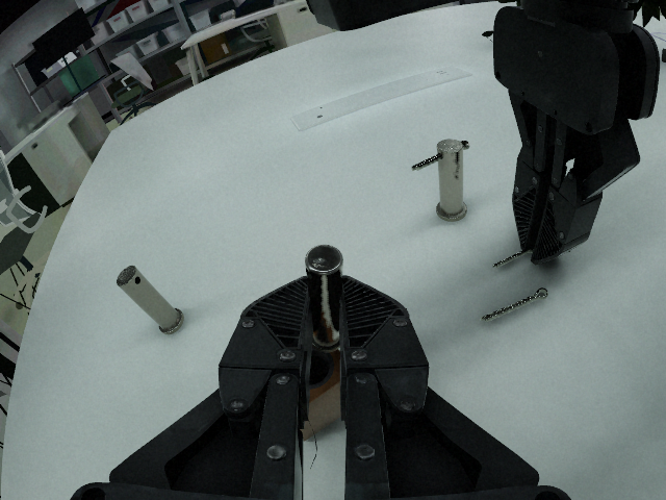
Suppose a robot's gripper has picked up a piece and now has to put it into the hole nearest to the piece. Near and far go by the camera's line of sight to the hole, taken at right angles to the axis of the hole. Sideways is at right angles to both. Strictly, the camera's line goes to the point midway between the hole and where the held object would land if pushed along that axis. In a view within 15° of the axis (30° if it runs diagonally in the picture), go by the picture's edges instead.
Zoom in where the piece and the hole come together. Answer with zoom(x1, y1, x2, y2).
zoom(210, 260, 390, 440)
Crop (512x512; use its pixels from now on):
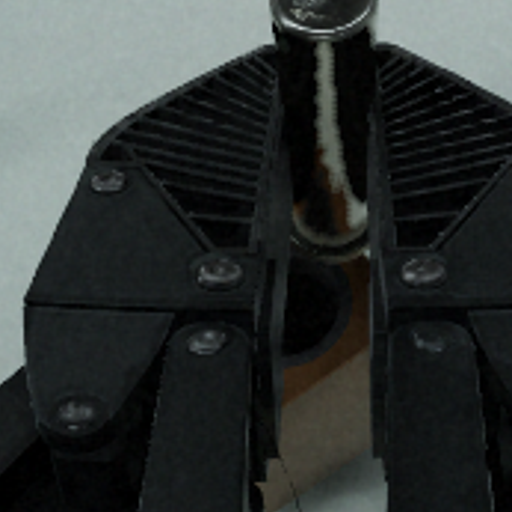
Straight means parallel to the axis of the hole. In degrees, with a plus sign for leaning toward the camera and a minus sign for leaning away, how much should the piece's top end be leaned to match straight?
-9°
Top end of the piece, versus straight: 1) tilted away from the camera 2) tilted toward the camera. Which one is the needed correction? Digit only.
1
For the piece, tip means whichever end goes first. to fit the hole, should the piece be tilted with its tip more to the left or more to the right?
right
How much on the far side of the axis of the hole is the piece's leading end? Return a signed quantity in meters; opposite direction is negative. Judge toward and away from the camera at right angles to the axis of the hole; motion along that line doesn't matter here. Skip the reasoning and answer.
0.0065
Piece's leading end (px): [331, 219]
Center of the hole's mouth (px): [287, 305]
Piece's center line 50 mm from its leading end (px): [325, 56]
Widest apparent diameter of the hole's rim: 108 px
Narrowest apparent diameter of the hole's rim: 94 px
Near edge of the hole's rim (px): [312, 347]
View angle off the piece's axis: 26°
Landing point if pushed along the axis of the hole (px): [340, 235]
